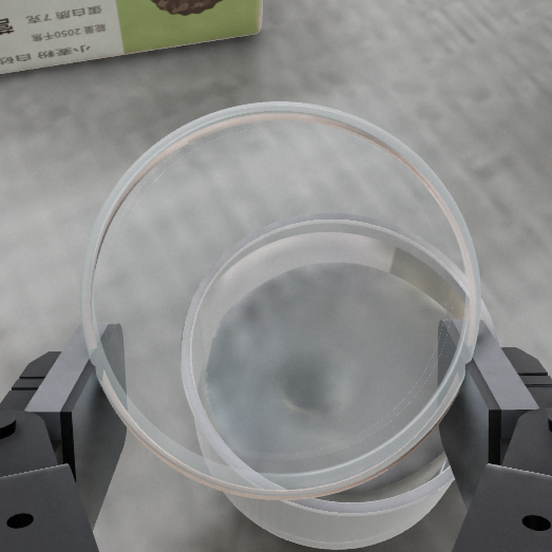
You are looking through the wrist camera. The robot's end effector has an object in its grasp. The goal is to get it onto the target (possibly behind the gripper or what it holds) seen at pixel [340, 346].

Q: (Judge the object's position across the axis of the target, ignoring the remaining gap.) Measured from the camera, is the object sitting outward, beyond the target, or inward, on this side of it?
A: Inward

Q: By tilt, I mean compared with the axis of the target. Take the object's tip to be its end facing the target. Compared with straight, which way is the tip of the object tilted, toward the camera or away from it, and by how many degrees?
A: Away from the camera, 13.2°

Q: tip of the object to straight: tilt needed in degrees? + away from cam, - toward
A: -13.2°

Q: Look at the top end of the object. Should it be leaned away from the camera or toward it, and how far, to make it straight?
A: Away from the camera, 13.2 degrees

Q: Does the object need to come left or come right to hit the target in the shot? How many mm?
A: Right, 11.8 mm

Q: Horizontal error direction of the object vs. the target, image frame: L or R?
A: L
